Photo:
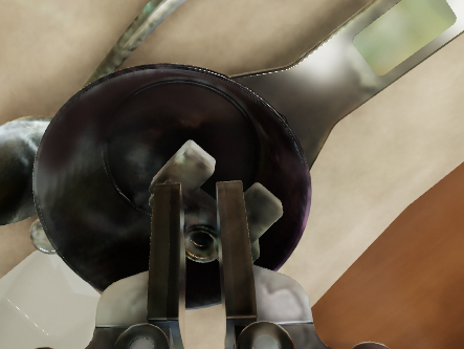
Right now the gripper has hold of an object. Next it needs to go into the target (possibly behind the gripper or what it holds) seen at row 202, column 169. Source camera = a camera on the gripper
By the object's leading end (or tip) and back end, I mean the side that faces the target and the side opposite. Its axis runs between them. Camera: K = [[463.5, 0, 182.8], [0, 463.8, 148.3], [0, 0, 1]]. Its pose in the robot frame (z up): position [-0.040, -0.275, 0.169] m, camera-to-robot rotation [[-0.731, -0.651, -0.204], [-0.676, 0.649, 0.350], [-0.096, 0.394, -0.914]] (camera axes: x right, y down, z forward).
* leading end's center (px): (218, 195)
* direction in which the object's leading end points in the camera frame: [0.11, -0.40, 0.91]
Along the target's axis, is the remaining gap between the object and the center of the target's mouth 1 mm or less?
yes
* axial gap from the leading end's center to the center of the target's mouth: 1 mm
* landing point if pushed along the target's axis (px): (219, 194)
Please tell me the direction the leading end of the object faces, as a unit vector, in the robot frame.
[-0.01, -0.01, -1.00]
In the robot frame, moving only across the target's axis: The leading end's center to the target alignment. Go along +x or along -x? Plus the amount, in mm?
+x, 9 mm
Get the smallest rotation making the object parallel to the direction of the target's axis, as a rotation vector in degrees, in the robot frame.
[1, 0, 0]
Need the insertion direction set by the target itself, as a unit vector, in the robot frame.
[0.00, 0.00, -1.00]
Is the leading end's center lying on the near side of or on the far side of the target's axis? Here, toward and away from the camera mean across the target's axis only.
near side
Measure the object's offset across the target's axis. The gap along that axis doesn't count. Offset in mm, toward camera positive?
6 mm
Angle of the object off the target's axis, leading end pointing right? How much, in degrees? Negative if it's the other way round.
1
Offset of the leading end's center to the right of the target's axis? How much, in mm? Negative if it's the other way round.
15
